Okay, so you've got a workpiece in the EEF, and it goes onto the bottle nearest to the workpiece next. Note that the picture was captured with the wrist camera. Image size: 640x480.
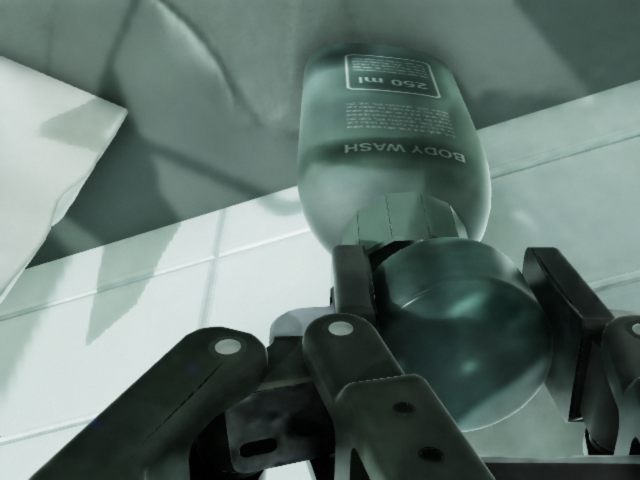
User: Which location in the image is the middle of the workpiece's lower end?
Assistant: [442, 307]

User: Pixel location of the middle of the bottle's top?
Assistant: [410, 290]

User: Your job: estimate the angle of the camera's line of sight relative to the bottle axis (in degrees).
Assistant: 38

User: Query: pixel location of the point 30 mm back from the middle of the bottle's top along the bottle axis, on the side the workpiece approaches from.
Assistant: [427, 378]

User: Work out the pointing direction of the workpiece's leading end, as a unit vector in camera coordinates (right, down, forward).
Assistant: [-0.02, -0.38, 0.92]

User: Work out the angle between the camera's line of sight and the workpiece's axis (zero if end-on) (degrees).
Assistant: 30

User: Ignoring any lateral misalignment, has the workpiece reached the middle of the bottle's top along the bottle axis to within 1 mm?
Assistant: no

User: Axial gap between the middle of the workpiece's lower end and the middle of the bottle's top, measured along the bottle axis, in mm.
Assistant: 11 mm

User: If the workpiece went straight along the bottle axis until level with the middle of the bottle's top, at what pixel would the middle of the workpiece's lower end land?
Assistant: [435, 277]

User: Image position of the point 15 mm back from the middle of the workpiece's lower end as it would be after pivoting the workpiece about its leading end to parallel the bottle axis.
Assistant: [453, 352]

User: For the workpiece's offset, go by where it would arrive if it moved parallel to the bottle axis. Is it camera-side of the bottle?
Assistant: Yes.

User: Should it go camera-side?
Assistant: No.

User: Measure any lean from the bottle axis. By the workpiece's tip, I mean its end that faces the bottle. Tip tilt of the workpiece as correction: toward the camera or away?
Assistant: As correction, the tip should be tilted 11° toward the camera.

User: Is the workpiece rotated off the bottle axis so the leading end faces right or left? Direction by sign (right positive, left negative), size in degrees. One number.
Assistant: -3

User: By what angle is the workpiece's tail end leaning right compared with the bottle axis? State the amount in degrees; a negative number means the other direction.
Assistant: 3

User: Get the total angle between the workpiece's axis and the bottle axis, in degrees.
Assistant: 11
